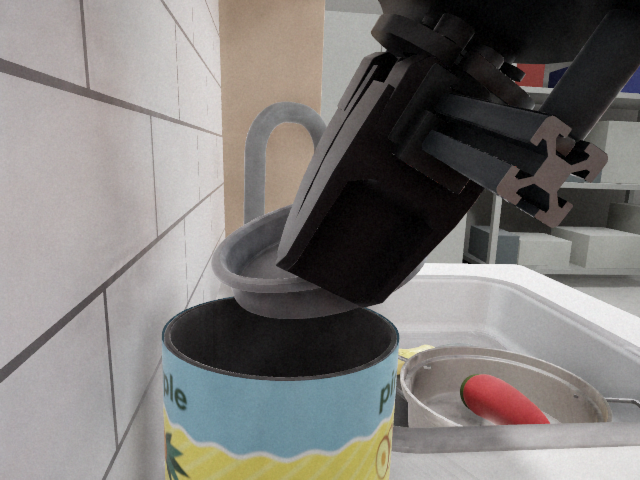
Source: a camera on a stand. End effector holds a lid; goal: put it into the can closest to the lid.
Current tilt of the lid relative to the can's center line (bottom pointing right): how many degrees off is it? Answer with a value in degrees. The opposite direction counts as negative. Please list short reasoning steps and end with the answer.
Bottom at (329, 264)
10 mm back along its center line: (322, 234)
If it were straight, that would be at (331, 231)
The difference has a component of 9.2 px left
At about 3.38 px/mm, that's 9.2 / 3.38 = 2.7 mm
Its back end leans asin(2.7 / 10) = 16° that way, so its bottom points right
=> +16

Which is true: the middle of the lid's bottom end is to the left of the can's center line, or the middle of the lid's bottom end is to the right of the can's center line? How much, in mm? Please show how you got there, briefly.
Bottom at (329, 264), can at (283, 326)
Gap along the axis ≈ 15.3 mm
Pushed straight in, it lands at (327, 312)
Its miss has a component of 43.6 px right
Scale that way ≈ 3.41 px/mm
Offset = 43.6 / 3.41 = 12.8 mm
=> right, 12.8 mm

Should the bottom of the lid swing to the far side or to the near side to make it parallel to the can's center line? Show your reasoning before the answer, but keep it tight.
If it were straight, the lid would be seen about 77° from end-on
It's seen about 65° from end-on
Its back end leans 77 - 65 = 12° to the near side, so its bottom points to the far side
=> near side

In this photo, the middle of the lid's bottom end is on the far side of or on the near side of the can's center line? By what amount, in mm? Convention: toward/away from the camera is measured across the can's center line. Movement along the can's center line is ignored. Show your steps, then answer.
Bottom at (329, 264), can at (283, 326)
Gap along the axis ≈ 15.3 mm
Pushed straight in, it lands at (327, 312)
Its miss has a component of 15.4 px to the far side
Scale that way ≈ 1.17 px/mm
Offset = 15.4 / 1.17 = 13.2 mm
=> far side, 13.2 mm

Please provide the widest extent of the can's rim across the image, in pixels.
221 px

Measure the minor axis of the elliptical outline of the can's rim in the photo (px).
81 px

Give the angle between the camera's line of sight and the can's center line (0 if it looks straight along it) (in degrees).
69 degrees

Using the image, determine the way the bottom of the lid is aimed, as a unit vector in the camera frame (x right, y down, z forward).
[0.23, 0.90, 0.37]

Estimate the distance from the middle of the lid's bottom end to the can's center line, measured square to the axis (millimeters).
18.4 mm
